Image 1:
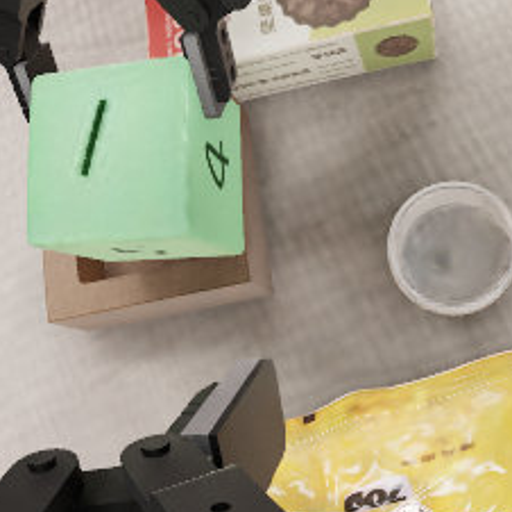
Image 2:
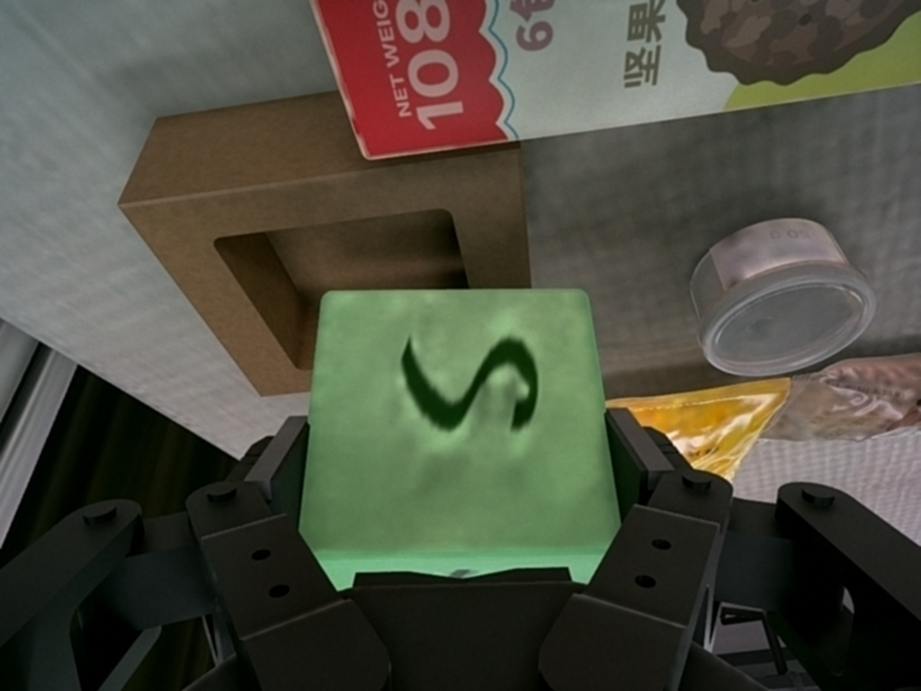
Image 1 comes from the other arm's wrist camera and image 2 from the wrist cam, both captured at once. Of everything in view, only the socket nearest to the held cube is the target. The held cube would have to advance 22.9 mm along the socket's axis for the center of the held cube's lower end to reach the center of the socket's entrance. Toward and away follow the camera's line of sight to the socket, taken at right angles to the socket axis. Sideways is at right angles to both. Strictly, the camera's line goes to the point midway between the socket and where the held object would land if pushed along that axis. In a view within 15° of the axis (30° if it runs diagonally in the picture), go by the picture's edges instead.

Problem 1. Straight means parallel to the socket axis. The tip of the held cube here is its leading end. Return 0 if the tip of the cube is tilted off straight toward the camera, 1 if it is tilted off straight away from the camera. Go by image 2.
0
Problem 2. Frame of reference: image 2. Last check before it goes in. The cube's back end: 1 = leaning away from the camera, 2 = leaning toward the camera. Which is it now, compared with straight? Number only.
1
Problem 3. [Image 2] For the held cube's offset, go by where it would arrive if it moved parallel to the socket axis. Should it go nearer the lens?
No
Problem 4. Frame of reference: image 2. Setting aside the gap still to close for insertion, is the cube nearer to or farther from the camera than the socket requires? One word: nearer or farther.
nearer
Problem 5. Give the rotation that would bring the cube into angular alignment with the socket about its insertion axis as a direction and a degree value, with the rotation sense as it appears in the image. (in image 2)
anticlockwise 9 deg
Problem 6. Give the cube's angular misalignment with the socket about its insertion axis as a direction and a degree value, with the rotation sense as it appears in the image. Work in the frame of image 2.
clockwise 9 deg
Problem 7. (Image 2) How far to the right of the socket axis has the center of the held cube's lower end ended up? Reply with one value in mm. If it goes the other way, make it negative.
30.9
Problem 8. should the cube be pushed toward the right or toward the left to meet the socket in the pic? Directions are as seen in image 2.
toward the left
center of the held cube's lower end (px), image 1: (170, 183)
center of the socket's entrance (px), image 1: (132, 203)
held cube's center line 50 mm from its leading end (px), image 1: (122, 160)
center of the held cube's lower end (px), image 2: (457, 352)
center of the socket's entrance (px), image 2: (362, 301)
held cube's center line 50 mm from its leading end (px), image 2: (461, 511)
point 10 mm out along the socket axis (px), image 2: (360, 324)
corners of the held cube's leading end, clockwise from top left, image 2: (322, 287), (593, 284), (555, 399), (355, 402)
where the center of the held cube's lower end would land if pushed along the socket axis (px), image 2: (455, 297)
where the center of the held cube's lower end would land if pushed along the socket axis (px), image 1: (188, 196)
